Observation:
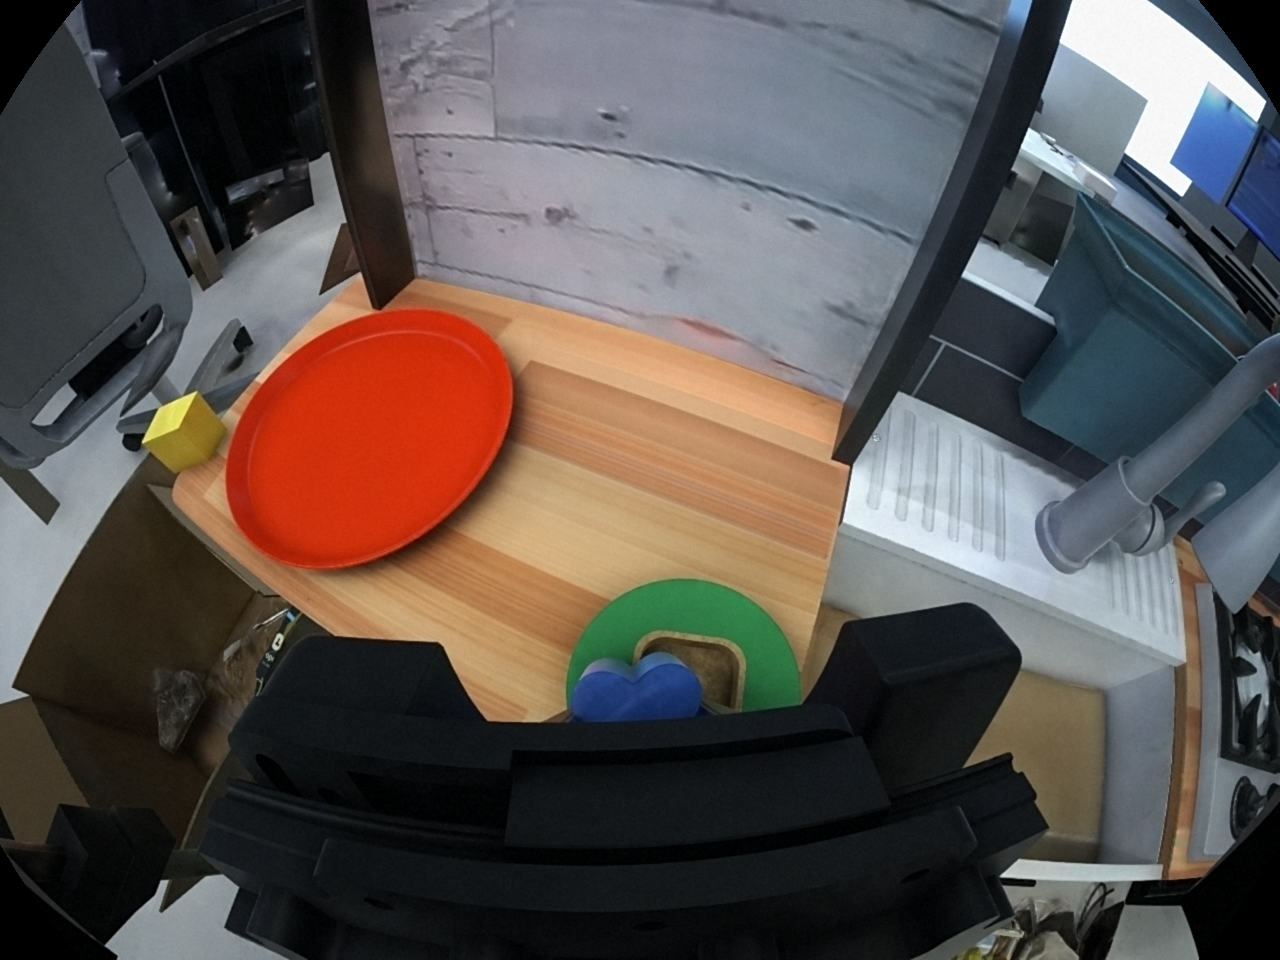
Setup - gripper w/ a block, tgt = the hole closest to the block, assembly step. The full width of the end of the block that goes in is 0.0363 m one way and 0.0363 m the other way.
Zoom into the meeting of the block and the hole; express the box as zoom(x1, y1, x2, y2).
zoom(460, 540, 800, 880)
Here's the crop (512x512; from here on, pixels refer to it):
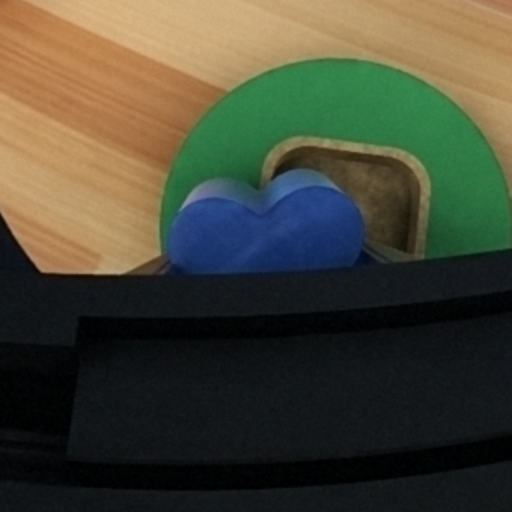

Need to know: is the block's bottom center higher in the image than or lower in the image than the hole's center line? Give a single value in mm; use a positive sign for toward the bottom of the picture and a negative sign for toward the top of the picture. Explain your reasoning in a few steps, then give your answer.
Bottom at (266, 248), hole at (341, 223)
Gap along the axis ≈ 7.0 mm
Pushed straight in, it lands at (265, 252)
Its miss has a component of 28.0 px toward the bottom of the picture
Scale that way ≈ 4.01 px/mm
Offset = 28.0 / 4.01 = 7.0 mm
Answer: 7.0

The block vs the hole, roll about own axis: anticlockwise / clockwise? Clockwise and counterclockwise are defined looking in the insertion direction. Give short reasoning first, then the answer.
Across its bottom, its midline runs from (188, 256) to (344, 239)
Matched to the hole, that would run from (188, 235) to (344, 259)
So it's rolled about 16° anticlockwise
Answer: anticlockwise

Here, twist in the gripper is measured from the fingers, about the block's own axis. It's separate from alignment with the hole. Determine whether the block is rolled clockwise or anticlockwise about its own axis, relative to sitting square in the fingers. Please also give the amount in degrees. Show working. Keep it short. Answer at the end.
Across its bottom, its midline runs from (188, 256) to (344, 239)
Square in the fingers, that would run from (187, 251) to (345, 243)
So it's rolled about 3° anticlockwise
Answer: 3° anticlockwise

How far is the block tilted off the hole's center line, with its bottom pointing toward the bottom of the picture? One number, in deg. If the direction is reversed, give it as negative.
-17

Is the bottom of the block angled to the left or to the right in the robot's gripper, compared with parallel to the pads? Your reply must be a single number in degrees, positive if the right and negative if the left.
0
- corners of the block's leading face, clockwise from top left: (179, 180), (336, 164), (352, 312), (197, 328)
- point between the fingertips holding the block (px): (265, 261)
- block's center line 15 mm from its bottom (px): (267, 261)
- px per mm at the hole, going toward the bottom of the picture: 4.0
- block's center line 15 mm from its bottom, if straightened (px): (269, 241)
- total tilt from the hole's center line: 17°
